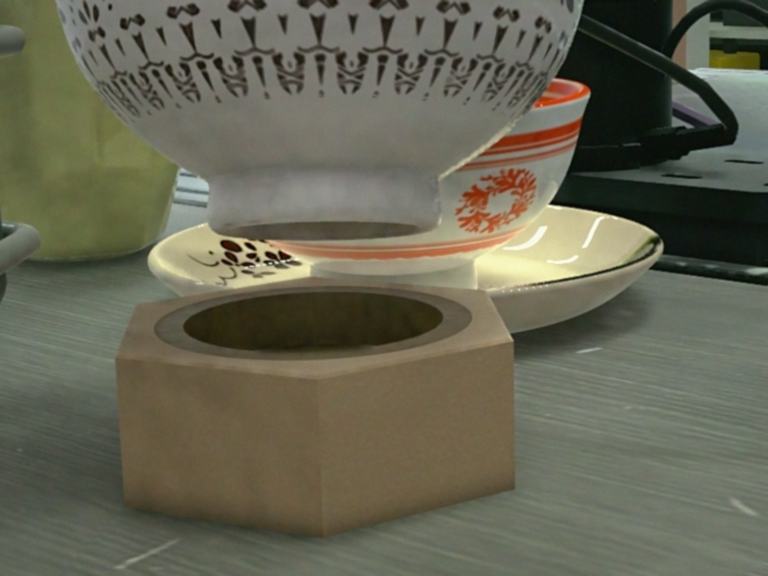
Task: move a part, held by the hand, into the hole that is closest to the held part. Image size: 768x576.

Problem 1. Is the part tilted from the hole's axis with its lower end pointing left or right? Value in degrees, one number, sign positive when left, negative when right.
1
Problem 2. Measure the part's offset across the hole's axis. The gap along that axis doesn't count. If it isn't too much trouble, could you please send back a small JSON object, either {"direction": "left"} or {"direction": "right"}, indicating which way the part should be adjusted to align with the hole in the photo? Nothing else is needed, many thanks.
{"direction": "left"}
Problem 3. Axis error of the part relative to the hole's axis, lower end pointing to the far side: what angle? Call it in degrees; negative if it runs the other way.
-15
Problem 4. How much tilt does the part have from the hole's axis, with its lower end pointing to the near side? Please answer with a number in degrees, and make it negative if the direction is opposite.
15
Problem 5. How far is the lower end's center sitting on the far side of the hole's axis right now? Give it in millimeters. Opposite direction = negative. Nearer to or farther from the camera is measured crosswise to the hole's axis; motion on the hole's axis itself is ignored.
-2.7
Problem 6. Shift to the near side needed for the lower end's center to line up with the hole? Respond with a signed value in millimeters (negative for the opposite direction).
-2.7
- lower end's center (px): (324, 231)
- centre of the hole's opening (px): (313, 319)
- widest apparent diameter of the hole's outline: 260 px
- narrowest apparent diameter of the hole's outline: 60 px
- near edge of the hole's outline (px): (314, 352)
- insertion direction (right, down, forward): [0.03, 0.98, 0.21]
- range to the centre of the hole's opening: 35.9 cm
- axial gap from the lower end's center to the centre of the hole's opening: 19.3 mm
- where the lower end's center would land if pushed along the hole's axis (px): (327, 322)
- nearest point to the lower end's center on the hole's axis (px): (310, 230)
